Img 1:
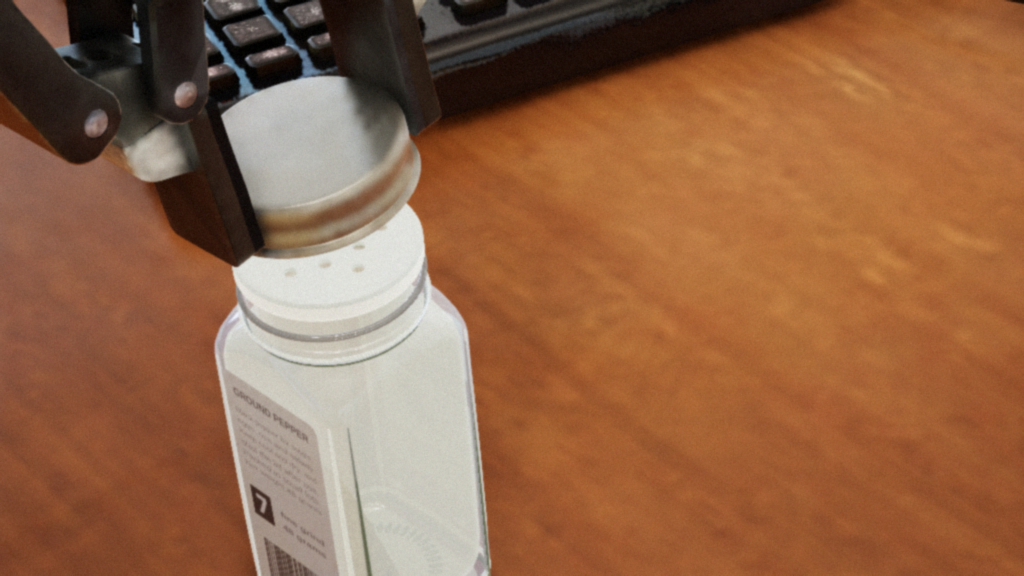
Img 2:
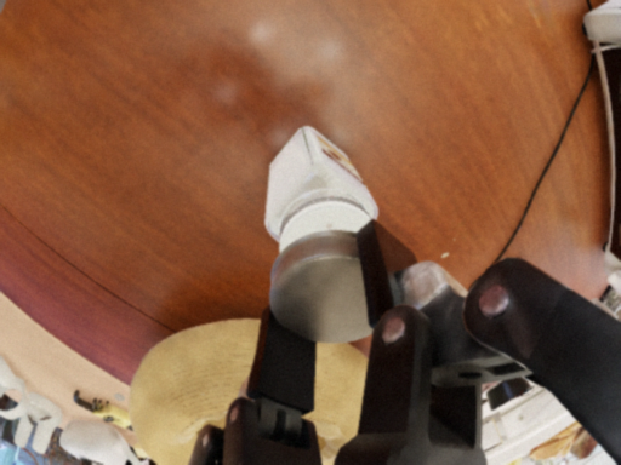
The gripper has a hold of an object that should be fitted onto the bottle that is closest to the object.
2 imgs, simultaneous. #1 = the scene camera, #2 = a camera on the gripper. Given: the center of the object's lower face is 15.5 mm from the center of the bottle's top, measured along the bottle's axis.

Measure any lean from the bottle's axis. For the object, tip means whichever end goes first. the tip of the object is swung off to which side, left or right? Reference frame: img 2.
right

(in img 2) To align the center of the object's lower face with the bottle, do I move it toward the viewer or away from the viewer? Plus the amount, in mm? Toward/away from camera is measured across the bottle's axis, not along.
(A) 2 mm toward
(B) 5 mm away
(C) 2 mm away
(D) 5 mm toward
A

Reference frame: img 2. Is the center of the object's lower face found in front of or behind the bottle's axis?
Behind
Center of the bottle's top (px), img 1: (326, 240)
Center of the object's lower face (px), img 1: (312, 186)
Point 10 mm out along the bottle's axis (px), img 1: (320, 202)
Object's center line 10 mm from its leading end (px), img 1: (300, 147)
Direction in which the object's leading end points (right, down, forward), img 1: [0.18, 0.74, 0.65]
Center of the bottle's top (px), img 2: (330, 252)
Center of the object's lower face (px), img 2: (333, 282)
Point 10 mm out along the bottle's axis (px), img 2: (334, 268)
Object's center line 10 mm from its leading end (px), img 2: (334, 302)
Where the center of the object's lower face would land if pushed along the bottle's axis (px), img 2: (328, 255)
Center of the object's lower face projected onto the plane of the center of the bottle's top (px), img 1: (320, 246)
